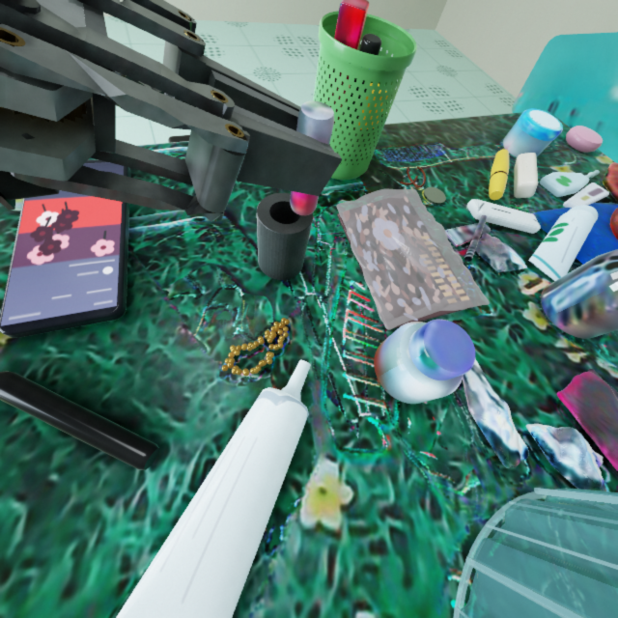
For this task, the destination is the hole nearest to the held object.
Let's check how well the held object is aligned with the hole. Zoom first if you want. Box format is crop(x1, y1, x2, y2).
crop(210, 80, 400, 270)
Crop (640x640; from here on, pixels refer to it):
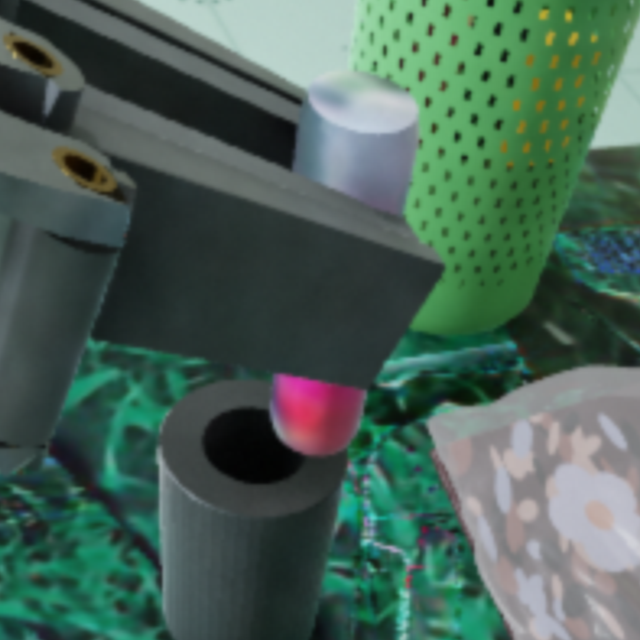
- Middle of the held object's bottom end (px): (314, 426)
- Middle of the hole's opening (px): (255, 444)
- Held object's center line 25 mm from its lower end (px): (330, 314)
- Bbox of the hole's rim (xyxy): [202, 407, 306, 484]
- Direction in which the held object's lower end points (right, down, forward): [-0.14, 0.46, 0.88]
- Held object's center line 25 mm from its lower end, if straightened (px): (332, 315)
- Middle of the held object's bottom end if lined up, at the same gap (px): (257, 412)
